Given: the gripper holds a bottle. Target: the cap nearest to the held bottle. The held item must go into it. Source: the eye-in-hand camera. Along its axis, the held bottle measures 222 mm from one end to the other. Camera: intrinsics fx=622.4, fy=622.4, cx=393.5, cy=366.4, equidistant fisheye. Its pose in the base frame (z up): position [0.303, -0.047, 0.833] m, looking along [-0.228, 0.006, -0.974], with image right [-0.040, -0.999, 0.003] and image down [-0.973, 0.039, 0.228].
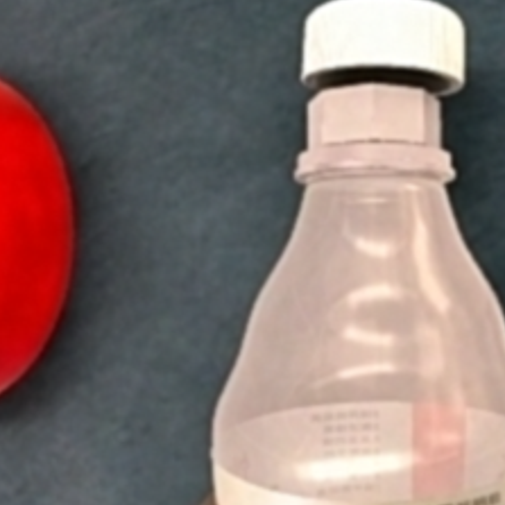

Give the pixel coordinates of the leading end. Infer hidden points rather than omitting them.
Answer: [373, 101]

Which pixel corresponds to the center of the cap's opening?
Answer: [382, 83]

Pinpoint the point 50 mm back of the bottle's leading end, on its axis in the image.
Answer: [375, 346]

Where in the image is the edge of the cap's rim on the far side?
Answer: [381, 96]

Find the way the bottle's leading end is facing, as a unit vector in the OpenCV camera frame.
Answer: [-0.01, -0.99, -0.17]

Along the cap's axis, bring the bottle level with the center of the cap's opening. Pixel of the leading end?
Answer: [374, 85]

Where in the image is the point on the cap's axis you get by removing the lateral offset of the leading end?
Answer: [382, 99]

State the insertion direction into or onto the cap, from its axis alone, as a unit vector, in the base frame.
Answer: [1.00, -0.07, 0.00]

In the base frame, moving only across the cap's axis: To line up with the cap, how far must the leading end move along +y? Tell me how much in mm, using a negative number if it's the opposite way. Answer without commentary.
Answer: -1.7

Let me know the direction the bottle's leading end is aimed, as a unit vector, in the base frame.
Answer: [1.00, -0.03, -0.06]

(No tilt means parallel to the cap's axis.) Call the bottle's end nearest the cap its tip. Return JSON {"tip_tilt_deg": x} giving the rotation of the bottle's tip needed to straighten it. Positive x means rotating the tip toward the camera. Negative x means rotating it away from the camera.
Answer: {"tip_tilt_deg": 4}

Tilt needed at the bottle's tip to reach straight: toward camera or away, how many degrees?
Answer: Toward, 4°

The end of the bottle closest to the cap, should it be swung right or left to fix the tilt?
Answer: It should be swung right.

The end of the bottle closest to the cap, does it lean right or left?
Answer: It leans left.

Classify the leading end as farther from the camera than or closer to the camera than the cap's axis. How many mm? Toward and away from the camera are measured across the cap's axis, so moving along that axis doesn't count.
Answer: Farther, 2.7 mm

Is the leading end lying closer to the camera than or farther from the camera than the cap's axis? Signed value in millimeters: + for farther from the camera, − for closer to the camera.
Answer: 2.7

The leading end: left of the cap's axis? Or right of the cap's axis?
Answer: Left

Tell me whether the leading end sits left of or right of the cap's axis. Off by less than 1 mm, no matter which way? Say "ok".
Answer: Left

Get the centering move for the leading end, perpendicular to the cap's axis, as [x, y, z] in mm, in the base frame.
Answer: [-0.1, -1.7, 2.6]
